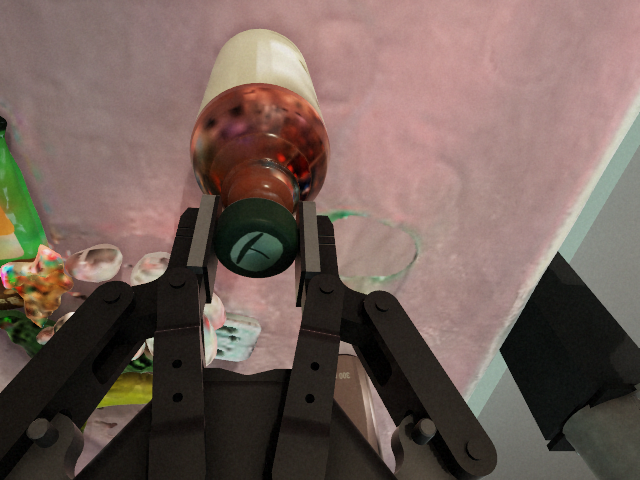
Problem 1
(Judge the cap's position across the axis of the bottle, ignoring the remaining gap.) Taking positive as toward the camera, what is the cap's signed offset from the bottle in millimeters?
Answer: -5.1 mm
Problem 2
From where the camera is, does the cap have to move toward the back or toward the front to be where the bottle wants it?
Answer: front
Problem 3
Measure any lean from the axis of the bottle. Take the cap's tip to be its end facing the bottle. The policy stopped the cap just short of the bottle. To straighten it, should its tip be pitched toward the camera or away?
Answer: Its tip should be pitched away from the camera.
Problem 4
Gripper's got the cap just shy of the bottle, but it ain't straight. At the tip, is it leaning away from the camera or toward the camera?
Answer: Toward
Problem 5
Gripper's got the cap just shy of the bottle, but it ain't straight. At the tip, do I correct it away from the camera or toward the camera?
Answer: Away
